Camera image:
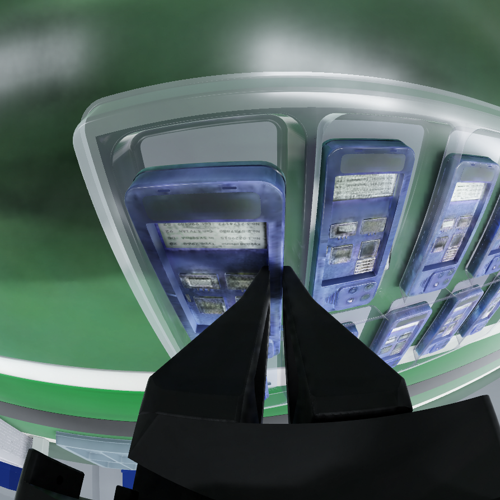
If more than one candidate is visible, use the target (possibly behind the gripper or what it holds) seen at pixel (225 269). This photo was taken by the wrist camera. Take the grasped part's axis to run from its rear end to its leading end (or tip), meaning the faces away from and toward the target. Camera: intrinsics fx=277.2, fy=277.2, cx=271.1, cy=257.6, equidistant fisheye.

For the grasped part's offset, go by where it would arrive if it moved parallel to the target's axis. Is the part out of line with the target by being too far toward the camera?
Yes
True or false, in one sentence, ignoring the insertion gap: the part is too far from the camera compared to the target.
False, it is not too far from the camera.
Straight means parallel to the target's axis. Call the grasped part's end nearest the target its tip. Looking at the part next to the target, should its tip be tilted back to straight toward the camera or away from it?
Its tip should be tilted back away from the camera.
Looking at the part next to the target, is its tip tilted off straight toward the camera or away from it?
Its tip is tilted off toward the camera.
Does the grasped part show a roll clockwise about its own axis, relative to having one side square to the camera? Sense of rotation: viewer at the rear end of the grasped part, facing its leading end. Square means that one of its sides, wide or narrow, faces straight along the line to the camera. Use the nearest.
no
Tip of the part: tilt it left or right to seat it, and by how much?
Left by 12.4°
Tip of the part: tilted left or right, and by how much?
Right by 12.4°
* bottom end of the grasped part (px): [229, 280]
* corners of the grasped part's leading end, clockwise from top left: [132, 166], [293, 159], [284, 339], [201, 336]
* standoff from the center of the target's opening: 13.8 mm
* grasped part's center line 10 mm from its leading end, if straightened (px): [231, 295]
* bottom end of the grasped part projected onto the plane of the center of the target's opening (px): [227, 261]
